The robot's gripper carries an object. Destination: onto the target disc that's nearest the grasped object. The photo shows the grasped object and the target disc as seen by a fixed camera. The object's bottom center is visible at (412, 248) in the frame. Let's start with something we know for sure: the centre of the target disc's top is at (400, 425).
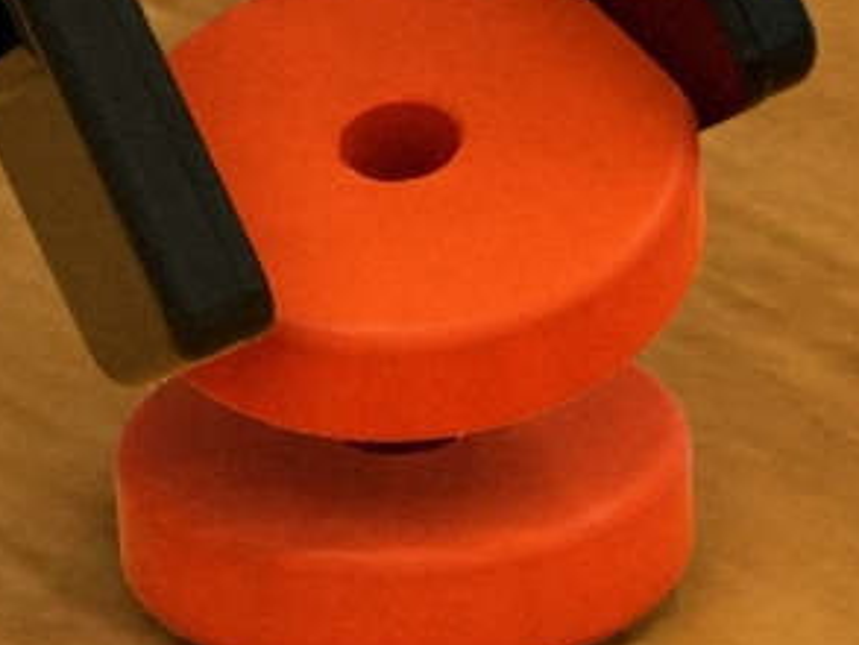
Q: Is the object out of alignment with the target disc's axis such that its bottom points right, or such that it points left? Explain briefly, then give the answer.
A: Bottom at (412, 248)
10 mm back along its center line: (398, 131)
If it were straight, that would be at (406, 105)
The difference has a component of 8.7 px left
At about 15.77 px/mm, that's 8.7 / 15.77 = 0.6 mm
Its back end leans asin(0.6 / 10) = 3° that way, so its bottom points right
Answer: right
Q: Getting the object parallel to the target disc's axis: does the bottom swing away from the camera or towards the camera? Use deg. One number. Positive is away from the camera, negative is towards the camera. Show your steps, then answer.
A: If it were straight, the object would be seen about 66° from end-on
It's seen about 48° from end-on
Its back end leans 66 - 48 = 18° towards the camera, so its bottom points away from the camera
Answer: -18
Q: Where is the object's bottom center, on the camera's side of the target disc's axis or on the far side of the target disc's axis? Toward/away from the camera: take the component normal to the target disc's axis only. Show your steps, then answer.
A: Bottom at (412, 248), target disc at (400, 425)
Gap along the axis ≈ 13.2 mm
Pushed straight on, it lands at (421, 434)
Its miss has a component of 9.3 px towards the camera
Scale that way ≈ 6.58 px/mm
Offset = 9.3 / 6.58 = 1.4 mm
Answer: camera's side
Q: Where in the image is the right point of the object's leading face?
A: (705, 224)
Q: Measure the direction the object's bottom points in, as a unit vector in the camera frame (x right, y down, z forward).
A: [0.15, 0.77, 0.62]
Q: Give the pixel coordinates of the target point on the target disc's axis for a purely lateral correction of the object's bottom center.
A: (391, 241)
